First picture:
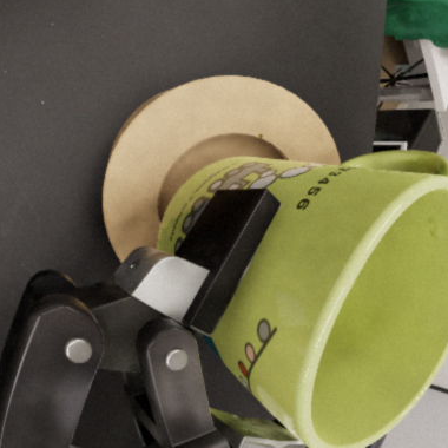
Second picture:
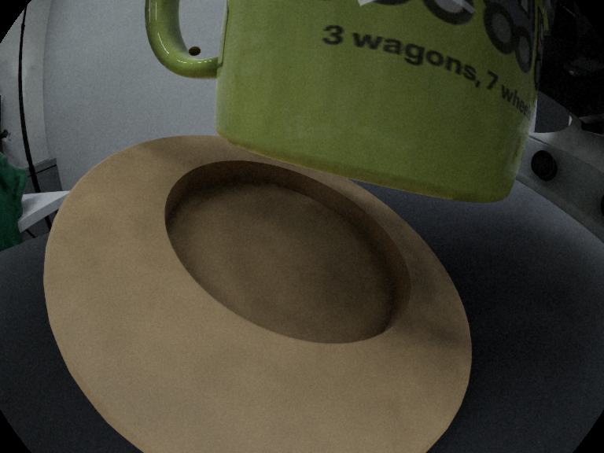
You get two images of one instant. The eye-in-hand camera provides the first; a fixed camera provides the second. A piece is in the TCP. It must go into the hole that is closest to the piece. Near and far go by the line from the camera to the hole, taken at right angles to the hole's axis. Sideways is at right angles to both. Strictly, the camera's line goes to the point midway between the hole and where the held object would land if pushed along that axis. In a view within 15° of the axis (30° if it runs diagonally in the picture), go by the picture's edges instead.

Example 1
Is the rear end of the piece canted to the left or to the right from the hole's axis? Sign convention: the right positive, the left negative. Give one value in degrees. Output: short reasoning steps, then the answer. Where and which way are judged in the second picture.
Leading end at (365, 142)
30 mm back along its center line: (382, 44)
If it were straight, that would be at (410, 55)
The difference has a component of 30.3 px to the left
At about 3.61 px/mm, that's 30.3 / 3.61 = 8.4 mm
Its rear end leans asin(8.4 / 30) = 16° that way, so its leading end points to the right
Answer: -16
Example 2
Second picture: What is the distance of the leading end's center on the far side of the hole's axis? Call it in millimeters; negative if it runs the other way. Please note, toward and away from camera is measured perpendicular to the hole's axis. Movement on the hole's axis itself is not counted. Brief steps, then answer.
The second picture: leading end at (365, 142), hole at (302, 221)
The first picture: leading end at (240, 243), hole at (233, 209)
Let g be the gap along the axis, d the offset away from the second picture's camera, and s the offset to the right in the second picture
s ≈ 5.9 mm
In the second picture it looks 29.2 mm out along the axis: 0.87 g + 0.49 d - 0.02 s = 29.2
In the first picture it looks 15.9 mm out along the axis: 0.42 g + 0.9 d - 0.11 s = 15.9
Solving: g = 31.7 mm, d = 3.6 mm
Answer: +3.6
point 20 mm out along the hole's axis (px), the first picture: (242, 223)
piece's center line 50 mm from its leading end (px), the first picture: (309, 280)
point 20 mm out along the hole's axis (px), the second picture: (328, 169)
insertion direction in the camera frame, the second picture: [-0.39, 0.77, 0.51]
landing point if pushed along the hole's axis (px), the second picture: (320, 225)
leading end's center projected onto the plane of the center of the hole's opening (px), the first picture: (226, 218)
